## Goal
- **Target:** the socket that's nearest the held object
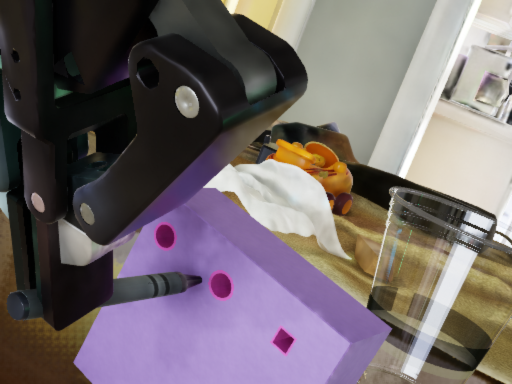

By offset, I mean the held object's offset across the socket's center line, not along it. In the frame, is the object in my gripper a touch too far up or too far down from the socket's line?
up

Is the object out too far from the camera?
Yes

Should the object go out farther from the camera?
No
